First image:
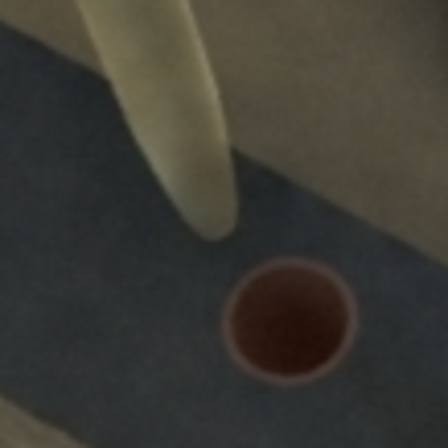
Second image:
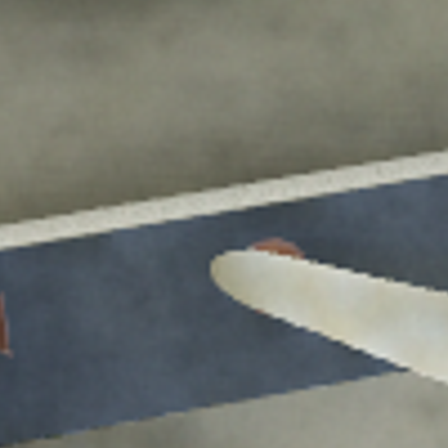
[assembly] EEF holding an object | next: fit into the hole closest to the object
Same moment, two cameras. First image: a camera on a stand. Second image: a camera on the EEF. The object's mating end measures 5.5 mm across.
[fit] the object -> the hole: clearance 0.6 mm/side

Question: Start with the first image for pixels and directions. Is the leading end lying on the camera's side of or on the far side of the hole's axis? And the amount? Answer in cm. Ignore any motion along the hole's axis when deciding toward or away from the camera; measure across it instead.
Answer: far side, 0.58 cm
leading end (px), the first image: (216, 224)
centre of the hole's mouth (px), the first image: (289, 320)
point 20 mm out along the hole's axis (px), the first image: (249, 178)
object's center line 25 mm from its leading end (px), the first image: (146, 33)
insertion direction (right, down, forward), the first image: [0.10, 0.40, 0.91]
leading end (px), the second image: (221, 268)
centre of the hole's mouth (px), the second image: (273, 276)
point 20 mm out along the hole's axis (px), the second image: (318, 284)
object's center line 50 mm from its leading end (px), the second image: (322, 296)
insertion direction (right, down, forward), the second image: [-0.22, 0.13, 0.97]
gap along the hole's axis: 0.30 cm
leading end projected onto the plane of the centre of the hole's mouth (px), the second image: (215, 267)
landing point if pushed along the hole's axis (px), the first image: (222, 245)
